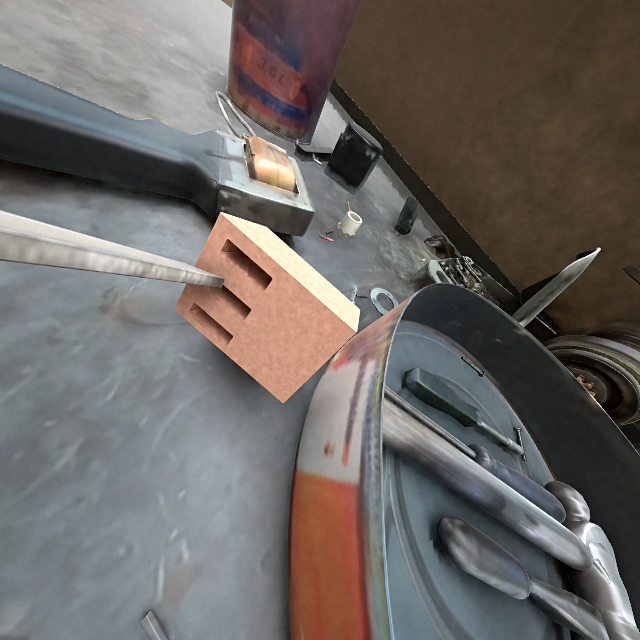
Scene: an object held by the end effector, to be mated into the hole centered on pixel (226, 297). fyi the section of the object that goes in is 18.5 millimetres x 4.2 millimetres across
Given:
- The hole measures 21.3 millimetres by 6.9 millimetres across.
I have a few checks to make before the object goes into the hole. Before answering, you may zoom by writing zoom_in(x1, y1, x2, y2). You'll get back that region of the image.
zoom_in(10, 150, 300, 440)
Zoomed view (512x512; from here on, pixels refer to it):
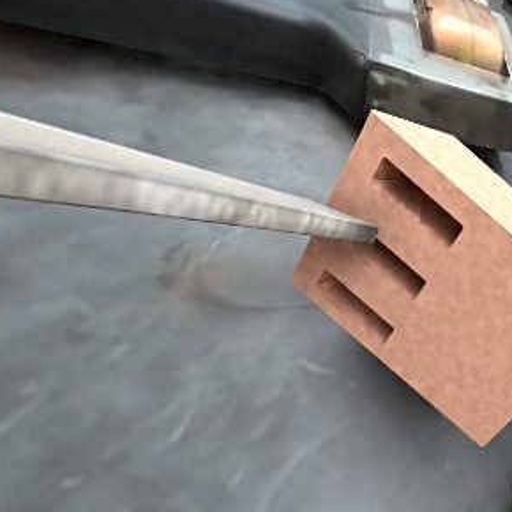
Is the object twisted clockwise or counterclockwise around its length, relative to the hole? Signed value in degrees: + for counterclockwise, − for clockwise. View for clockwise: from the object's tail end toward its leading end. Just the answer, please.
20
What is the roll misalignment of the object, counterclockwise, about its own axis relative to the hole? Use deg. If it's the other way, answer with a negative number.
20
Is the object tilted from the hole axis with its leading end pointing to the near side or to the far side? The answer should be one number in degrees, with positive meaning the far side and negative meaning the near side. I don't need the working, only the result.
12
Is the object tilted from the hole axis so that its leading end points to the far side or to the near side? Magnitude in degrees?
far side, 12°
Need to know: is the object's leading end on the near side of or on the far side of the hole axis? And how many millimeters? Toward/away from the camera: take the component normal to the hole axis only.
far side, 5.3 mm
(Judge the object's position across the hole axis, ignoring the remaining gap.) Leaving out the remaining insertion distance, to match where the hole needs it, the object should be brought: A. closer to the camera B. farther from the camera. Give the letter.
A
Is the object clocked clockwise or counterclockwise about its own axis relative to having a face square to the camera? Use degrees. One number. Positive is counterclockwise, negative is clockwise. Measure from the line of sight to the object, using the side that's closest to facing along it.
-10
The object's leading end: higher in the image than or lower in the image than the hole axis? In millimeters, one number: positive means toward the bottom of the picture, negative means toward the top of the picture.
-9.5
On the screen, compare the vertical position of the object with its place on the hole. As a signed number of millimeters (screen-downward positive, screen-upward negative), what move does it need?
+9.5 mm
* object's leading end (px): (340, 221)
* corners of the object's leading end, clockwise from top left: (306, 198), (379, 227), (374, 244), (301, 216)
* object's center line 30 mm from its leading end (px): (178, 188)
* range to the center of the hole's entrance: 8.4 cm
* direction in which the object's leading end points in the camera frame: [0.06, -0.09, 0.99]
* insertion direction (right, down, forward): [0.23, -0.29, 0.93]
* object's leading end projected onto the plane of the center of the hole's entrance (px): (349, 220)
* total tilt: 15°
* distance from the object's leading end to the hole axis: 10.9 mm
